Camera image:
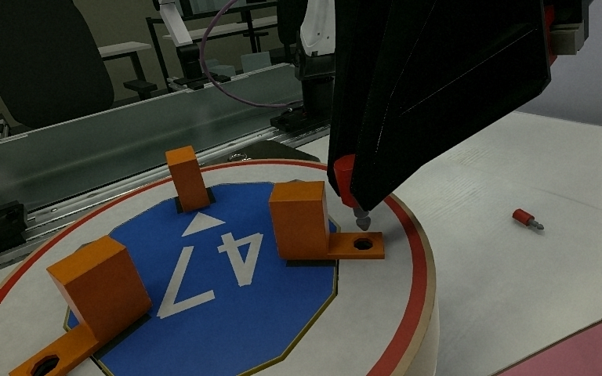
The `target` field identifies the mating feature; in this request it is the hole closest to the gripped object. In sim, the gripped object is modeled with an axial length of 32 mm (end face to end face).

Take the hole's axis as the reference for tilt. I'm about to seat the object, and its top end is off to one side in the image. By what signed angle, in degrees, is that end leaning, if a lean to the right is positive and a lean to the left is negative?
-8.2°

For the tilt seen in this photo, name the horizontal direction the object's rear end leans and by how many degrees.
Left, 8.2°

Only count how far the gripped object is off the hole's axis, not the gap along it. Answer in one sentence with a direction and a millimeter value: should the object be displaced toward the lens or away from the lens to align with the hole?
It should be displaced 2.6 mm toward the lens.

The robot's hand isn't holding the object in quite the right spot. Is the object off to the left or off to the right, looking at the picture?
It's off to the right.
